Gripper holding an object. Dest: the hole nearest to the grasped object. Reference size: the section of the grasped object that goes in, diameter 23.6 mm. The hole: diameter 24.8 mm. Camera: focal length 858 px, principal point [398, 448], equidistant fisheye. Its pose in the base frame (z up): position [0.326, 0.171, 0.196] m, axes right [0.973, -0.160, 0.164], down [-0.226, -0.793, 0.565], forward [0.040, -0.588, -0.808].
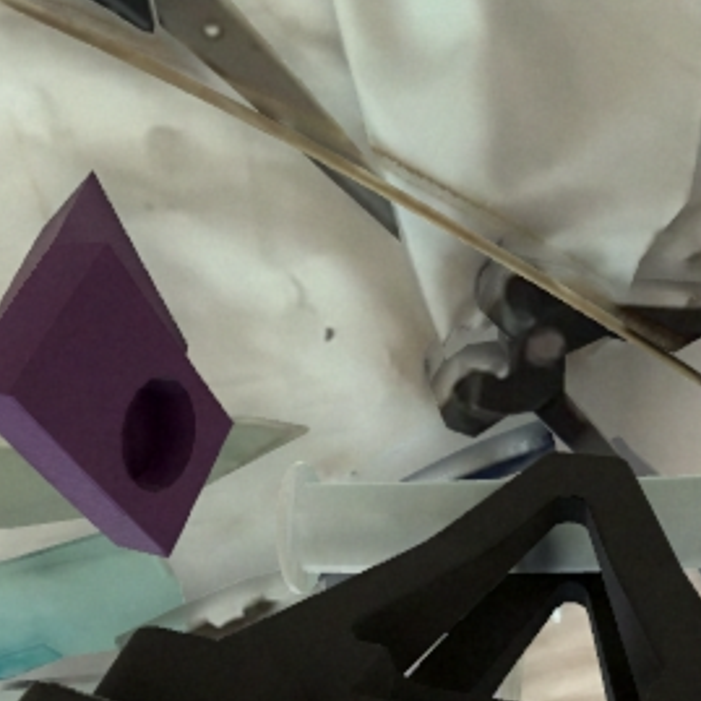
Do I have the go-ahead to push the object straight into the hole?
No. Tilt the object's tail end 9 deg toward the bottom of the picture and 11 deg toward the viewer, pivoting on its leading end. Move the object 13.7 mm toward the top of the picture and 8.2 mm away from the viewer. Then guide it straight in.

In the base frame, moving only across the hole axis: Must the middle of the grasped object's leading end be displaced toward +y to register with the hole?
Yes

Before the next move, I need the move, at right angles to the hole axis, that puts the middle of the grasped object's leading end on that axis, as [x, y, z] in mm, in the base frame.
[8.3, 4.2, -13.0]
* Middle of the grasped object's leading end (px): [297, 527]
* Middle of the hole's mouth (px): [160, 434]
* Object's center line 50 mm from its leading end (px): [579, 524]
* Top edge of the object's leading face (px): [297, 461]
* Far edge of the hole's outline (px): [194, 441]
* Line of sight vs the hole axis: 50 deg
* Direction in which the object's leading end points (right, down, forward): [-0.98, 0.03, 0.21]
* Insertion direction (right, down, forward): [-0.91, -0.11, 0.40]
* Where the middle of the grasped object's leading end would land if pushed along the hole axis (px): [125, 495]
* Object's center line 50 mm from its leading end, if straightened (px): [570, 574]
